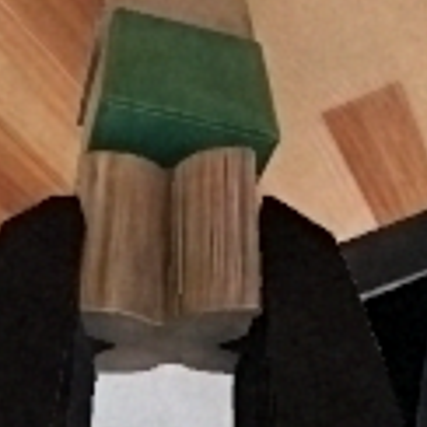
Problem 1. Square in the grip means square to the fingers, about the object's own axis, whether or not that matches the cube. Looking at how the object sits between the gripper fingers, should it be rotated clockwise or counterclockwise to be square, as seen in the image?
Clockwise
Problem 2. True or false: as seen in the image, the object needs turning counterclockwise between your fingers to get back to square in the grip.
False
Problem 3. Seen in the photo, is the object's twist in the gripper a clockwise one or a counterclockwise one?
It's a counterclockwise twist.
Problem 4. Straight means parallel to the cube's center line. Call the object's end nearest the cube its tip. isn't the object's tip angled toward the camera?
yes
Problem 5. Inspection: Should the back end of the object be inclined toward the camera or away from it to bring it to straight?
The back end should be inclined 10° toward the camera.
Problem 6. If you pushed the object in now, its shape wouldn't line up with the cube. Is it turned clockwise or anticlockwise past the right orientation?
It's turned anticlockwise past it.
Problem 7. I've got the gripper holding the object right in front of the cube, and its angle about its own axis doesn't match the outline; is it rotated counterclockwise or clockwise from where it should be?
It's rotated 21° counterclockwise from where it should be.
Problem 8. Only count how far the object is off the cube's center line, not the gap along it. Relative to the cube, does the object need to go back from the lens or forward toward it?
Back from the lens, 3.1 mm.
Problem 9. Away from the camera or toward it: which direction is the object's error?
Toward the camera.
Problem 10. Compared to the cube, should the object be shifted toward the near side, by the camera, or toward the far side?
Toward the far side, 3.1 mm.
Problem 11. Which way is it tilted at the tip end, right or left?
right
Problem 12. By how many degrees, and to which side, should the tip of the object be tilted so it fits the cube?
2° to the left
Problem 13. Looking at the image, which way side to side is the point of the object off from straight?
Right
